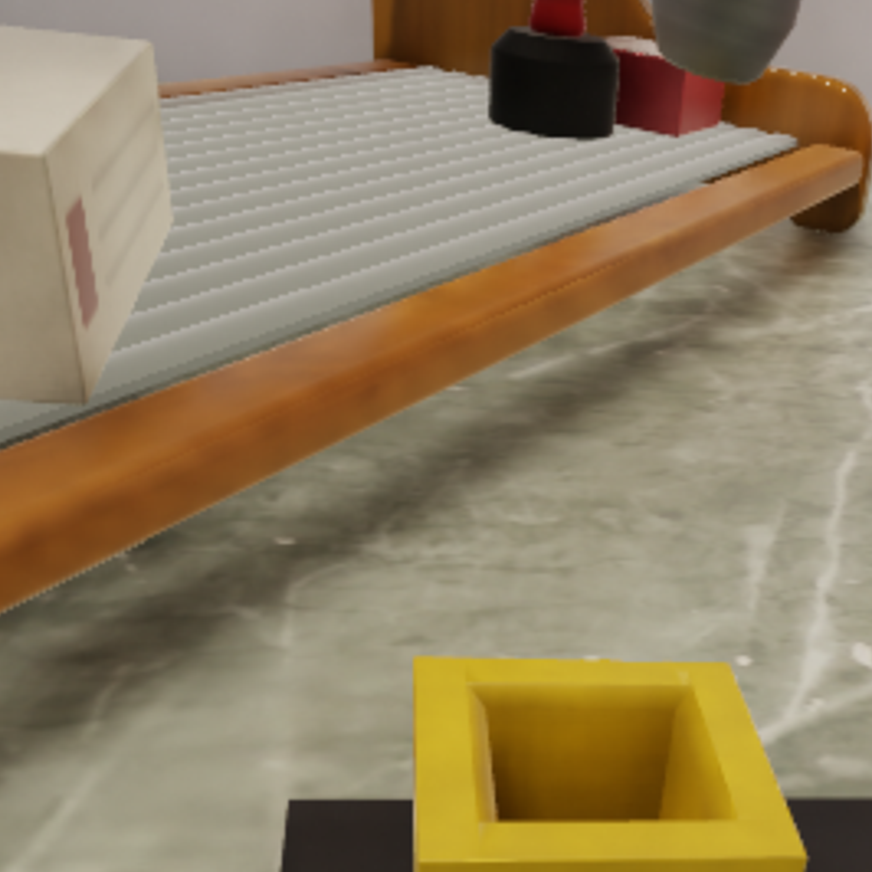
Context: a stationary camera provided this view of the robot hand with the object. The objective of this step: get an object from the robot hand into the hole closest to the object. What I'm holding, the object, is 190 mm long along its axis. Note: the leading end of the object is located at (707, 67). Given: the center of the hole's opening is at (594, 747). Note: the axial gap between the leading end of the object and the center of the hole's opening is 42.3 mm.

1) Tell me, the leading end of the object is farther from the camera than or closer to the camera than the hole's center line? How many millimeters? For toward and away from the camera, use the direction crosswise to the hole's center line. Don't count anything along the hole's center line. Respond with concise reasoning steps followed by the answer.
Leading end at (707, 67), hole at (594, 747)
Gap along the axis ≈ 42.3 mm
Pushed straight in, it lands at (628, 726)
Its miss has a component of 24.4 px farther from the camera
Scale that way ≈ 7.32 px/mm
Offset = 24.4 / 7.32 = 3.3 mm
Answer: farther, 3.3 mm
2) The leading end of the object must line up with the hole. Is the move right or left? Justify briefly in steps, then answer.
Leading end at (707, 67), hole at (594, 747)
Gap along the axis ≈ 42.3 mm
Pushed straight in, it lands at (628, 726)
Its miss has a component of 31.4 px right
Scale that way ≈ 13.46 px/mm
Offset = 31.4 / 13.46 = 2.3 mm
Answer: left
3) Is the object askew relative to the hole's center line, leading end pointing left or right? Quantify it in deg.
left, 7 degrees
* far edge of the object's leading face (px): (709, 53)
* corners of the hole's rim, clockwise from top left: (473, 685), (686, 688), (730, 816), (485, 817)
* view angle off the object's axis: 79 degrees
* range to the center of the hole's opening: 9.1 cm
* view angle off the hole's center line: 57 degrees
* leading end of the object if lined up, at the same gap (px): (663, 69)
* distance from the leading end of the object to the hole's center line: 4.1 mm
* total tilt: 9 degrees
